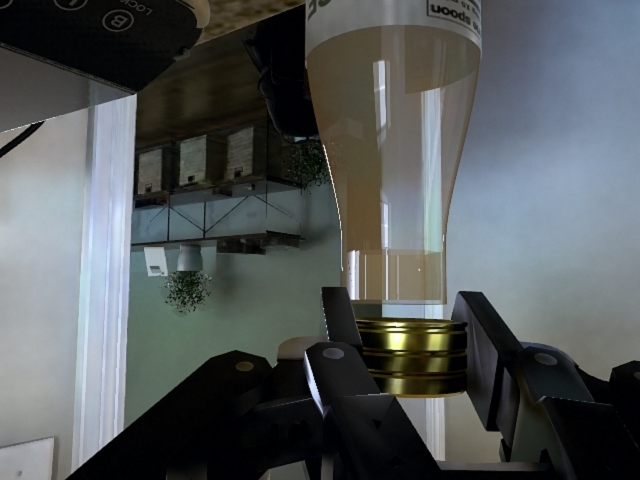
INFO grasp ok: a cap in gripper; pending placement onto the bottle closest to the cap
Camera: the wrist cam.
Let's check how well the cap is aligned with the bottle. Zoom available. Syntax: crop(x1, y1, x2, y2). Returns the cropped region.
crop(310, 190, 580, 460)
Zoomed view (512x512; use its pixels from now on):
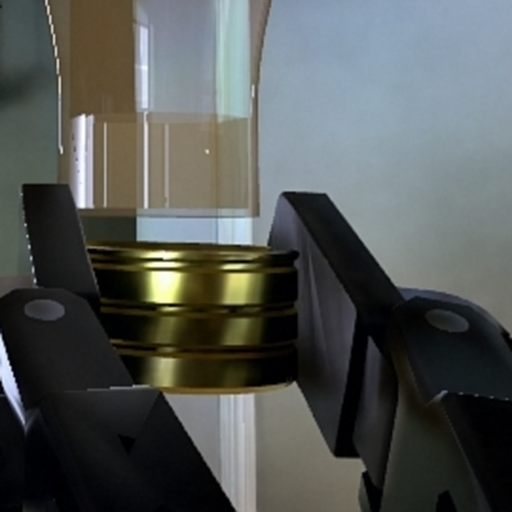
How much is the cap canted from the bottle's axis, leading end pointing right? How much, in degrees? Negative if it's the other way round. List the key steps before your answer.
Leading end at (178, 246)
10 mm back along its center line: (177, 315)
If it were straight, that would be at (178, 315)
The difference has a component of 1.2 px left
At about 6.95 px/mm, that's 1.2 / 6.95 = 0.2 mm
Its rear end leans asin(0.2 / 10) = 1° that way, so its leading end points right
Answer: 1
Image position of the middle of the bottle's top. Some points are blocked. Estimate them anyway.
(157, 215)
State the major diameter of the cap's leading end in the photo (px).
238 px
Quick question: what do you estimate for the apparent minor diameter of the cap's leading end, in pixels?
9 px
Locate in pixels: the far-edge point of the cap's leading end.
(177, 242)
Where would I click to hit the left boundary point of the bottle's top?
(57, 214)
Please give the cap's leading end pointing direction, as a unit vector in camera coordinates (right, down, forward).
[0.02, -1.00, 0.10]
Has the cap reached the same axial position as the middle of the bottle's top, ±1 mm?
no
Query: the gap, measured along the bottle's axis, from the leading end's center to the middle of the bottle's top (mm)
4.2 mm
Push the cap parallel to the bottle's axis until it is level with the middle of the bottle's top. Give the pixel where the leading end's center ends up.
(177, 217)
